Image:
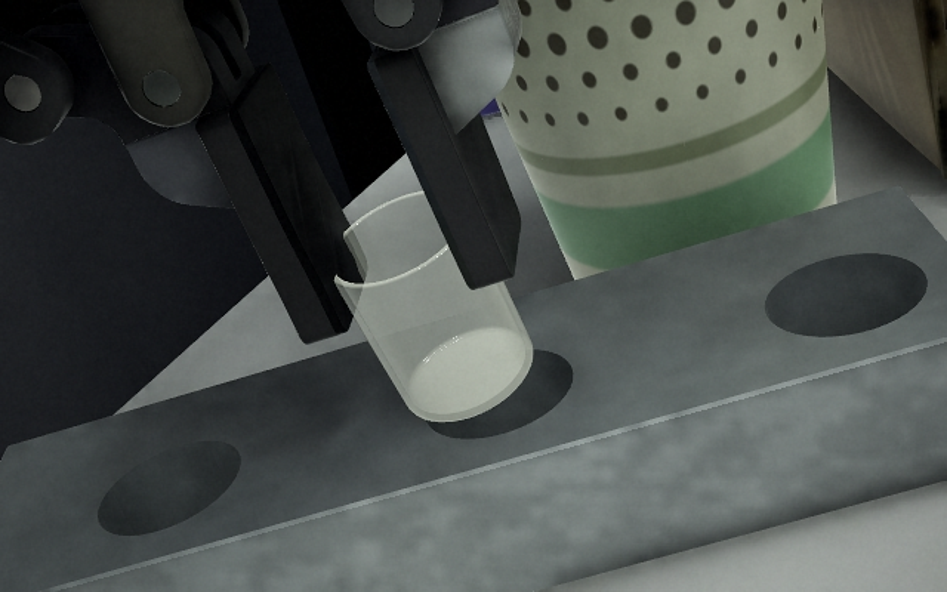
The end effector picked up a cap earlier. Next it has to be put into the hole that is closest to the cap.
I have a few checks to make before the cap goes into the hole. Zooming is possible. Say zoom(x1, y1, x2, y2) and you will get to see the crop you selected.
zoom(300, 190, 630, 520)
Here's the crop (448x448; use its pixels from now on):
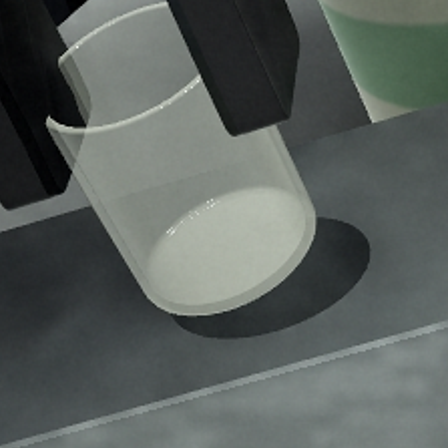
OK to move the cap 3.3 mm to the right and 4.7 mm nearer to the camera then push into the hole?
No. Tilt the cap's back end 7° to the right and 7° further from the camera, pivoting on its bottom. Then make that move, and push it straight in.
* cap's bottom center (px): (230,252)
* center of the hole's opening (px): (268,275)
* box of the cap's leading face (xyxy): [144, 188, 318, 320]
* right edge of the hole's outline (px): (367,240)
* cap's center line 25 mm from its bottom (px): (145,91)
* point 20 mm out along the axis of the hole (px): (217,130)
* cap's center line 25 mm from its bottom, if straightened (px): (165,70)
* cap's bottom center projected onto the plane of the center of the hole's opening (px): (235,266)
